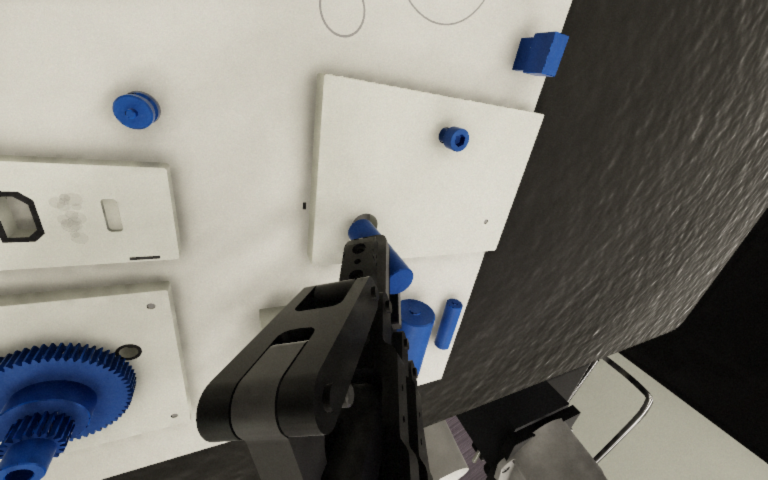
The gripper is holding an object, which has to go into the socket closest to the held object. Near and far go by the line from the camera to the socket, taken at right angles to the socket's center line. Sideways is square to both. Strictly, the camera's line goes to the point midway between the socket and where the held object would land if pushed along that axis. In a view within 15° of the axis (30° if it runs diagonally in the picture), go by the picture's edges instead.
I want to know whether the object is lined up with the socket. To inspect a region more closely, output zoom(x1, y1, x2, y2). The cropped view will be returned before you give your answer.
zoom(300, 190, 400, 290)
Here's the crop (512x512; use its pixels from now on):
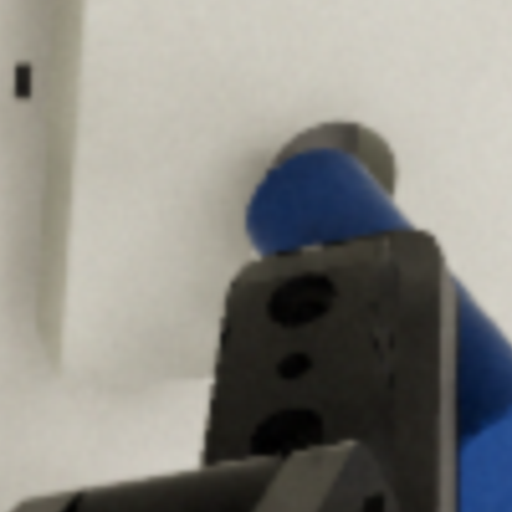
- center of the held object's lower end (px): [308, 206]
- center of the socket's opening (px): [331, 187]
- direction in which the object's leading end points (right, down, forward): [-0.45, -0.54, 0.72]
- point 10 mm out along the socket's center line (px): [362, 225]
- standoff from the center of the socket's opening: 3.8 mm
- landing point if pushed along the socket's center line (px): [297, 192]
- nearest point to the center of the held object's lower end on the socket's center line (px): [342, 201]
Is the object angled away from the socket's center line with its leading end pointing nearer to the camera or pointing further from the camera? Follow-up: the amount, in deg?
7° nearer
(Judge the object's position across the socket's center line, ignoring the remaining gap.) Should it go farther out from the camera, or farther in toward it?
Farther out from the camera, 2.5 mm.
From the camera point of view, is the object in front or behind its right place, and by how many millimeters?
In front, 2.5 mm
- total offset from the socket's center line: 4.2 mm
